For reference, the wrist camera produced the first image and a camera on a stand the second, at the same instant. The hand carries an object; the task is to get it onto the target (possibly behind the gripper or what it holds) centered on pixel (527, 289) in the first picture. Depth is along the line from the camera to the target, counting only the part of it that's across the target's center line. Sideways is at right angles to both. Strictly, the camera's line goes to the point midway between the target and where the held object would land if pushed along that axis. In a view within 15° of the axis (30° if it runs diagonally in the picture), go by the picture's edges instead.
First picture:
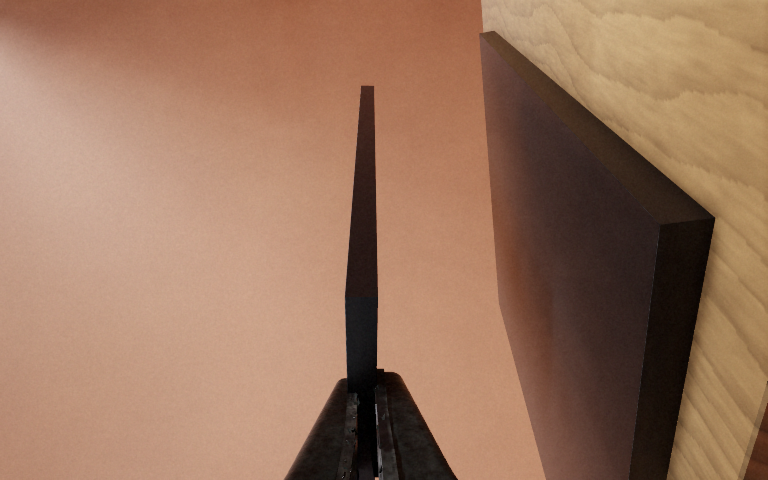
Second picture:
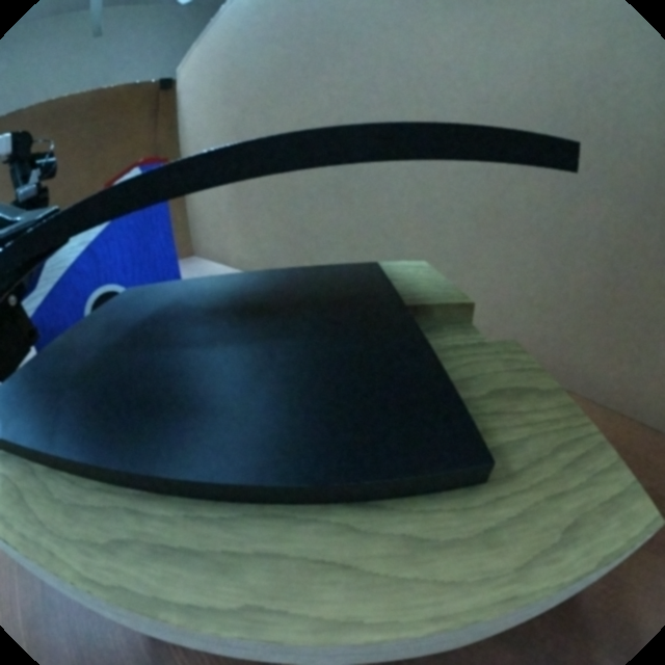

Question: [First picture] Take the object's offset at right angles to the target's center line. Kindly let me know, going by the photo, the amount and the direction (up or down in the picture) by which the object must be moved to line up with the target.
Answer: Up, 0.8 mm

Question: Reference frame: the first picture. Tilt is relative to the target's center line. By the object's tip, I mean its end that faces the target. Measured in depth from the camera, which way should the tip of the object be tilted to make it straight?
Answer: Toward the camera

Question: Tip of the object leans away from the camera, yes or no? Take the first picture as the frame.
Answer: Yes

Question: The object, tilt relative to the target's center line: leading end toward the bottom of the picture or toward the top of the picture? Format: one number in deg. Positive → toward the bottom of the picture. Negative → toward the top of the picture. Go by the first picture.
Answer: +7

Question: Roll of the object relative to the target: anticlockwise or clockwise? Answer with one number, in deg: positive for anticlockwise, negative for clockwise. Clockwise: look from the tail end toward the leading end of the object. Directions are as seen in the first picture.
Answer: -1

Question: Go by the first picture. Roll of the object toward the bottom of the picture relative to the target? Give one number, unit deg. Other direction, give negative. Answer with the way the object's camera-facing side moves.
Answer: +1

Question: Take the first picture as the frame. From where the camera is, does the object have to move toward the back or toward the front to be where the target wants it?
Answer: front

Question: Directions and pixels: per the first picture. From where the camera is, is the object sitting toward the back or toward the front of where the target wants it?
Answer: back
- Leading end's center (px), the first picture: [373, 310]
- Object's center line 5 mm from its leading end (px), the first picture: [357, 310]
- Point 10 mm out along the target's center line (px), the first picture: [489, 294]
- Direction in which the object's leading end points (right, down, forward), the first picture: [1.00, 0.01, 0.03]
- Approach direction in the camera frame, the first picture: [0.98, -0.13, -0.12]
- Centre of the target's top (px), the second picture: [190, 322]
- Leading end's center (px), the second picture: [235, 161]
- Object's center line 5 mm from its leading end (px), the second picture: [232, 146]
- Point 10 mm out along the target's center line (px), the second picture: [182, 291]
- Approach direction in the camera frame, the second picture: [0.06, 0.89, 0.45]
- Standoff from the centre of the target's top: 45.6 mm
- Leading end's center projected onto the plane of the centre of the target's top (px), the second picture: [253, 300]
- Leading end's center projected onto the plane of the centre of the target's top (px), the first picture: [516, 294]

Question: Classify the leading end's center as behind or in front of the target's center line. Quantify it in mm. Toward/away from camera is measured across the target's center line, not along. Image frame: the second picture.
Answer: Behind, 6.9 mm

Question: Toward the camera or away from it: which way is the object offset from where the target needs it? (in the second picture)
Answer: Away

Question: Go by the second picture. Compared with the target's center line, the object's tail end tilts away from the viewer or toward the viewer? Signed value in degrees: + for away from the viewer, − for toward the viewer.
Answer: -9
